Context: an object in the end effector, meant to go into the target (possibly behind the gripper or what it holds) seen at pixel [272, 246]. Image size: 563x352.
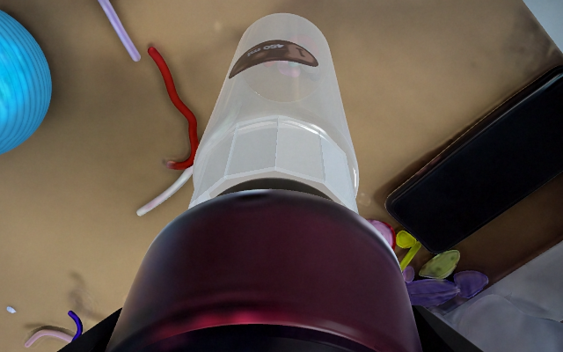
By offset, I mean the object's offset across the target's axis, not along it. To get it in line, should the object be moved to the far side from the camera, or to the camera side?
To the far side from the camera, 9 mm.
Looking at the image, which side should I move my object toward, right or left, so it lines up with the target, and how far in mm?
Left, 1 mm
